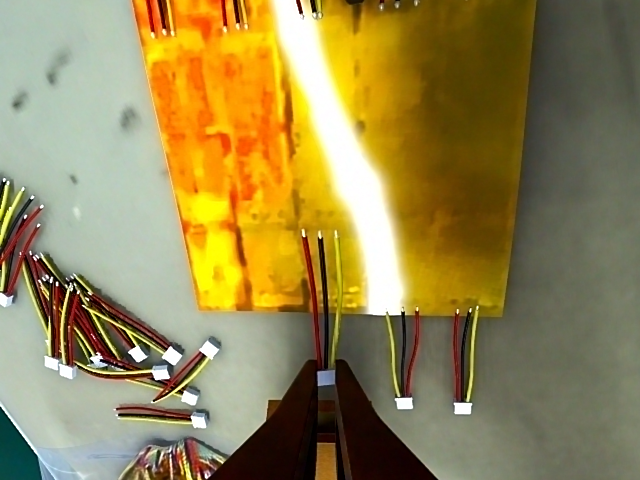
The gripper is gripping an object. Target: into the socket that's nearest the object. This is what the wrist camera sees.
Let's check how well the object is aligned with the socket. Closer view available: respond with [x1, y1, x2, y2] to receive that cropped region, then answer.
[230, 250, 420, 440]
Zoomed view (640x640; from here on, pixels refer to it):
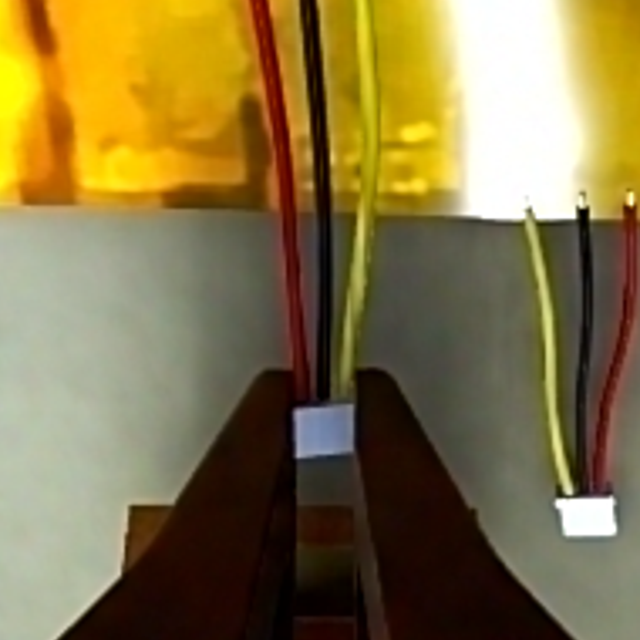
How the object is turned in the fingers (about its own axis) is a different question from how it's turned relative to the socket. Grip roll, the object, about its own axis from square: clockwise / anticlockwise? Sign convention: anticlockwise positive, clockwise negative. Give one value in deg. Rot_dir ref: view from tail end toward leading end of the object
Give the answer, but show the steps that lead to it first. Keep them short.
Across its leading end, its midline runs from (287, 449) to (355, 442)
Square in the fingers, that would run from (287, 445) to (356, 447)
So it's rolled about 9° anticlockwise
Final answer: +9
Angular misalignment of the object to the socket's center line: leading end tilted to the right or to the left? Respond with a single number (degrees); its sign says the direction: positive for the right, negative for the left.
+2
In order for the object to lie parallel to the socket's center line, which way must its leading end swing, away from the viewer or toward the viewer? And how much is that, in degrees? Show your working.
Leading end at (321, 446)
30 mm back along its center line: (329, 176)
If it were straight, that would be at (337, 221)
The difference has a component of 47.4 px away from the viewer
At about 9.7 px/mm, that's 47.4 / 9.7 = 4.9 mm
Its tail end leans asin(4.9 / 30) = 9° that way, so its leading end points toward the viewer
Final answer: Away, 9°
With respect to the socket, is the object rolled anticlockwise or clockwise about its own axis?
Anticlockwise
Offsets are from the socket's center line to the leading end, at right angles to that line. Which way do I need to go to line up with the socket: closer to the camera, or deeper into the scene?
Closer to the camera.
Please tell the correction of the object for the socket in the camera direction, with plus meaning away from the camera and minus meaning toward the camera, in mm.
-4.8 mm
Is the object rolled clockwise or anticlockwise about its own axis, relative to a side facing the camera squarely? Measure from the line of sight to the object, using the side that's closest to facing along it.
Anticlockwise
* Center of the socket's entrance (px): (313, 581)
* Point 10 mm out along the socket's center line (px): (317, 525)
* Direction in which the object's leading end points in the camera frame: [-0.01, 0.89, 0.46]
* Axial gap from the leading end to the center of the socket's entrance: 14.9 mm
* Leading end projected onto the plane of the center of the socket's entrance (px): (316, 532)
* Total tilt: 10°
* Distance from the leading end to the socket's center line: 4.8 mm
